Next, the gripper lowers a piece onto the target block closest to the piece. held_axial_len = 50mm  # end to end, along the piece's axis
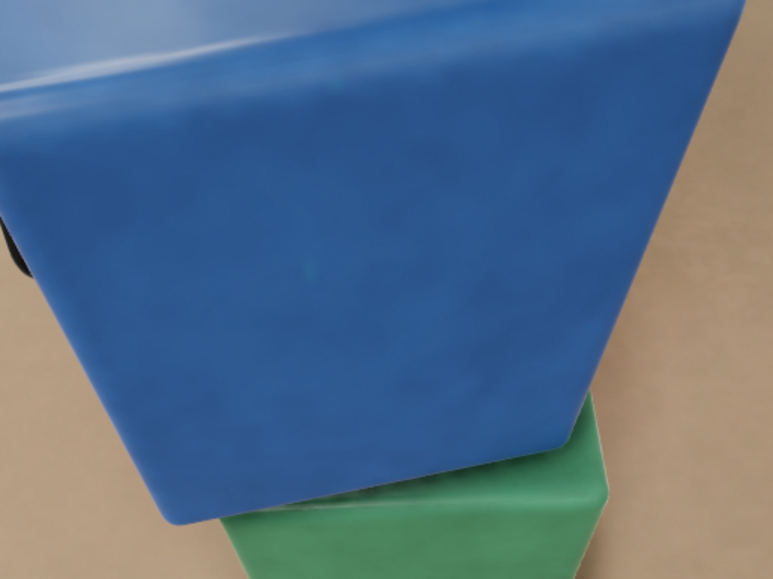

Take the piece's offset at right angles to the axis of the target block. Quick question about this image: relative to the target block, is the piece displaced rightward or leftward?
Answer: It's displaced leftward.
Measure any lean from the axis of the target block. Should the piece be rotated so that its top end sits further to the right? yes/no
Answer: no
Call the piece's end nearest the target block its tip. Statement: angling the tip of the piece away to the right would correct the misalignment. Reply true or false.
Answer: true
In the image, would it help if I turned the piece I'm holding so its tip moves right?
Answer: Yes
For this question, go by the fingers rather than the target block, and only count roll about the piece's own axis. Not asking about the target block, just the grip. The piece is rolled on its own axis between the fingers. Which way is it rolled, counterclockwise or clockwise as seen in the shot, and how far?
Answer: Counterclockwise, 11.2°
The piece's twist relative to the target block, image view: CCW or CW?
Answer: CCW
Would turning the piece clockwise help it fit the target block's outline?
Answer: Yes.
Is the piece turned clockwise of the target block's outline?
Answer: No.
